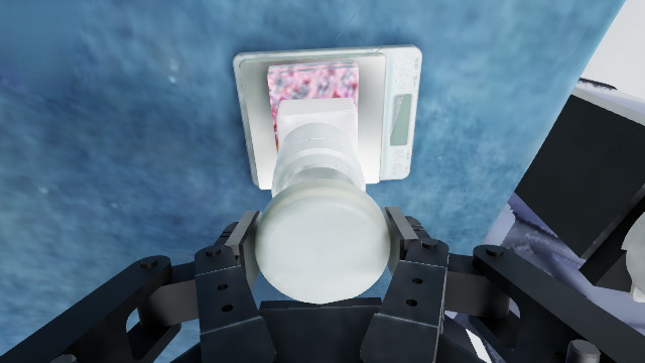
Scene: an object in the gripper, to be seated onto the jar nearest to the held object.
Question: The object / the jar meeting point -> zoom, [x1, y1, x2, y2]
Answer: [240, 140, 430, 330]
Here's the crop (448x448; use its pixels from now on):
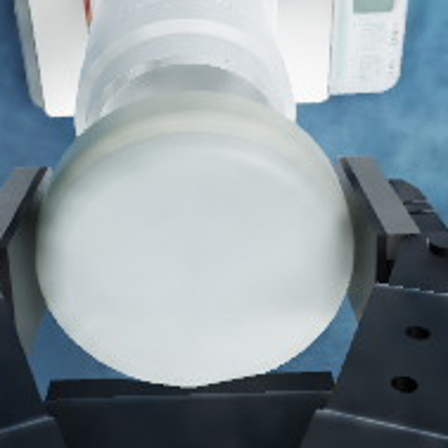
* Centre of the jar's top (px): (187, 147)
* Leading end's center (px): (194, 227)
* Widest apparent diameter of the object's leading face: 302 px
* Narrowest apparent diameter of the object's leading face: 255 px
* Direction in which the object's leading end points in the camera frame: [-0.01, -0.42, 0.91]
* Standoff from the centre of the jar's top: 26 mm
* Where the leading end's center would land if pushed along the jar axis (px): (188, 146)
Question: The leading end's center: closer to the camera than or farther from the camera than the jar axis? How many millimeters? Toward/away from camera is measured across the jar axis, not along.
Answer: 0 mm
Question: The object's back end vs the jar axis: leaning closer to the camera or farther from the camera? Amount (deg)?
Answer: 6° closer
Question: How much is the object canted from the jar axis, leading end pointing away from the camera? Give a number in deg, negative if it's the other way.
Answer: 6
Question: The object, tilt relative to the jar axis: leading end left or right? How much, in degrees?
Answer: 2° right
